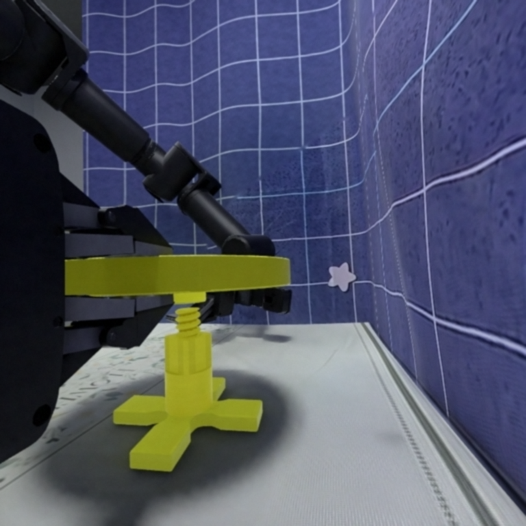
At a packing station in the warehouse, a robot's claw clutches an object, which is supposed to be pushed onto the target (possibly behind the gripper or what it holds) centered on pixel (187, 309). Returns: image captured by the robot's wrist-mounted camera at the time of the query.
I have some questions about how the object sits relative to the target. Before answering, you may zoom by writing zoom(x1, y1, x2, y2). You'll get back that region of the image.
zoom(120, 240, 220, 340)
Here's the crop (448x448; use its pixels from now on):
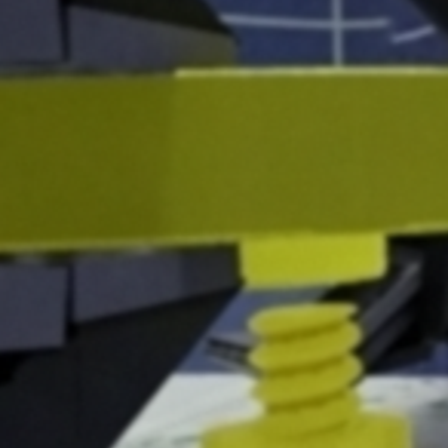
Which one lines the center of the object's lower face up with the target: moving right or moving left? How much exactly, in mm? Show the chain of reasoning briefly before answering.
Bottom at (279, 278), target at (304, 310)
Gap along the axis ≈ 7.2 mm
Pushed straight on, it lands at (280, 315)
Its miss has a component of 24.3 px left
Scale that way ≈ 5.19 px/mm
Offset = 24.3 / 5.19 = 4.7 mm
Final answer: Right, 4.7 mm
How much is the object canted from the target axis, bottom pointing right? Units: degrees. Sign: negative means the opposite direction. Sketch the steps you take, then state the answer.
Bottom at (279, 278)
30 mm back along its center line: (276, 128)
If it were straight, that would be at (276, 128)
The difference has a component of 0.3 px left
At about 5.23 px/mm, that's 0.3 / 5.23 = 0.1 mm
Its rear end leans asin(0.1 / 30) = 0° that way
Final answer: 0
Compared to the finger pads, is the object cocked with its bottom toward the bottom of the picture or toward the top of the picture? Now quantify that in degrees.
Down, 90°
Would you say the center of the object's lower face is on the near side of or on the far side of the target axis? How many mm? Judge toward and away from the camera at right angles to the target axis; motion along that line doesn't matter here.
Unclear from this view: somewhere between 17.0 mm to the near side and 4.0 mm to the far side. I'd look again from closer, or from another side.
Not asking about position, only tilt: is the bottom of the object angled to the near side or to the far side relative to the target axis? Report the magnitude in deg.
Near side, 1°
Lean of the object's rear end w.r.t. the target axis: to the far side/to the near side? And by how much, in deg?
Far side, 1°
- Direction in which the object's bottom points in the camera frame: [0.03, 1.00, -0.05]
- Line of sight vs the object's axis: 85°
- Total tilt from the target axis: 1°
